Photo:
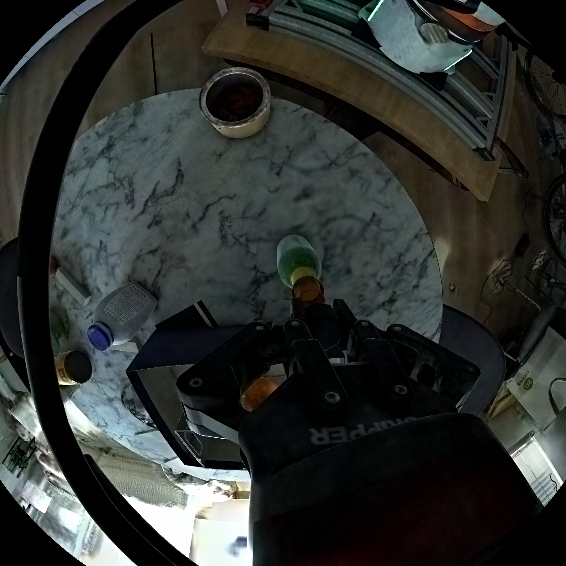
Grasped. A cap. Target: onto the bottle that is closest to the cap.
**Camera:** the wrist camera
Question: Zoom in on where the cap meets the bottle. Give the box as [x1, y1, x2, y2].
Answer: [280, 250, 380, 350]
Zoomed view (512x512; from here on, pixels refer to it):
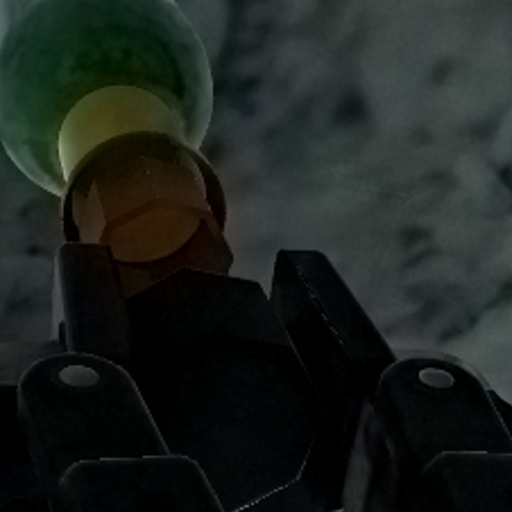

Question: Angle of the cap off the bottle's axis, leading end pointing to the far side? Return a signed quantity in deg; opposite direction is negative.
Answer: 1

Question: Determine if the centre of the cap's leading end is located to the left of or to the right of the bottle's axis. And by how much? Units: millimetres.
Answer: 0.1 mm right

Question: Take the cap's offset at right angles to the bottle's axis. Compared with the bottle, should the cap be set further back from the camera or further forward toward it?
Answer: Further forward

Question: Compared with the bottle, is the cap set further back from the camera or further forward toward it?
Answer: Further back
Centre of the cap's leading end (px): (191, 350)
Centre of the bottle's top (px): (161, 265)
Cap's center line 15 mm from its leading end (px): (211, 407)
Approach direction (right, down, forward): [-0.04, -0.35, 0.94]
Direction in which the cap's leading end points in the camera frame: [-0.04, -0.34, 0.94]
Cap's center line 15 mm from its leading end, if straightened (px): (211, 408)
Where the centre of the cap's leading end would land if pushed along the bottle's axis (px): (170, 289)
